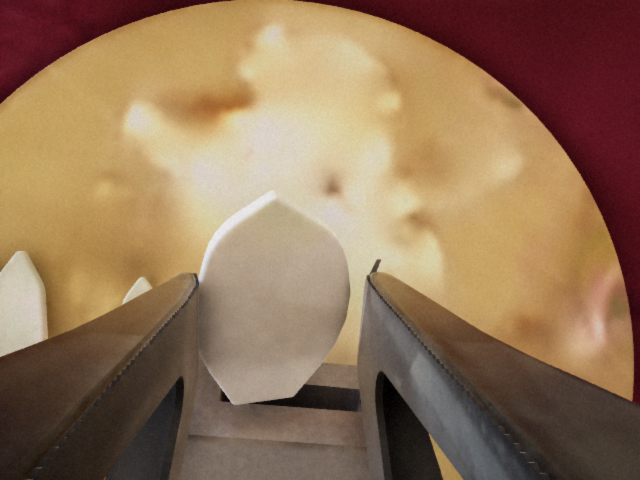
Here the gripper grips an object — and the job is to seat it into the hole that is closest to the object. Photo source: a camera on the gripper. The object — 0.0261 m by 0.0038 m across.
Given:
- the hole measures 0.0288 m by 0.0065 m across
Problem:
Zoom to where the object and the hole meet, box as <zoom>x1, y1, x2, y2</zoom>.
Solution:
<zoom>20, 110, 390, 480</zoom>
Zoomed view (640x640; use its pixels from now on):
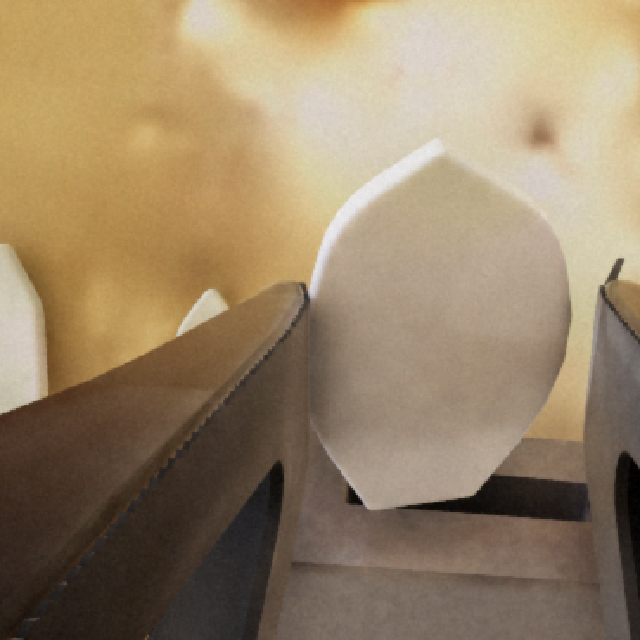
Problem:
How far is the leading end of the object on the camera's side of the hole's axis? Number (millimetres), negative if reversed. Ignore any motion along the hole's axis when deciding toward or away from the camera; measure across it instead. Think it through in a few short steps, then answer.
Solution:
Leading end at (416, 498), hole at (471, 492)
Gap along the axis ≈ 3.9 mm
Pushed straight in, it lands at (413, 524)
Its miss has a component of 38.9 px closer to the camera
Scale that way ≈ 6.57 px/mm
Offset = 38.9 / 6.57 = 5.9 mm
So: 5.9
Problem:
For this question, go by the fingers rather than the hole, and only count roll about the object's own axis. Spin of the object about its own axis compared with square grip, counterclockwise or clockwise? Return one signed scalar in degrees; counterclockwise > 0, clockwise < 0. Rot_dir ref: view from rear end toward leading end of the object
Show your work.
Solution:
Across its leading end, its midline runs from (359, 501) to (471, 495)
Square in the fingers, that would run from (359, 494) to (472, 502)
So it's rolled about 10° counterclockwise
So: 10
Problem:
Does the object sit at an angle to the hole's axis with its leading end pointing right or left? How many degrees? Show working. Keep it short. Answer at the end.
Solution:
Leading end at (416, 498)
30 mm back along its center line: (442, 256)
If it were straight, that would be at (444, 259)
The difference has a component of 1.6 px left
At about 10.79 px/mm, that's 1.6 / 10.79 = 0.1 mm
Its rear end leans asin(0.1 / 30) = 0° that way
So: 0°
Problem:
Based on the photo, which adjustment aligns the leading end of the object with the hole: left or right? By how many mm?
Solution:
5.9 mm right
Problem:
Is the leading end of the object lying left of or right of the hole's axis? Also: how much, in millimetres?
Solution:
5.9 mm left
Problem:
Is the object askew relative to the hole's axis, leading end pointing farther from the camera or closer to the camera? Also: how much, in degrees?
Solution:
1° closer
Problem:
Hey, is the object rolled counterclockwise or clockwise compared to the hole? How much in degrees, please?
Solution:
10° counterclockwise
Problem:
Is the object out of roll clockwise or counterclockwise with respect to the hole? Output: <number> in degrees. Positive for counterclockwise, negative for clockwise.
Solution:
10
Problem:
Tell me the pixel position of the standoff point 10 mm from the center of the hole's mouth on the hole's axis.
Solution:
(481, 424)
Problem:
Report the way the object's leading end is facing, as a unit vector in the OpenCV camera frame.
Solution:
[-0.13, 0.88, 0.46]
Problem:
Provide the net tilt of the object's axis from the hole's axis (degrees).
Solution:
1
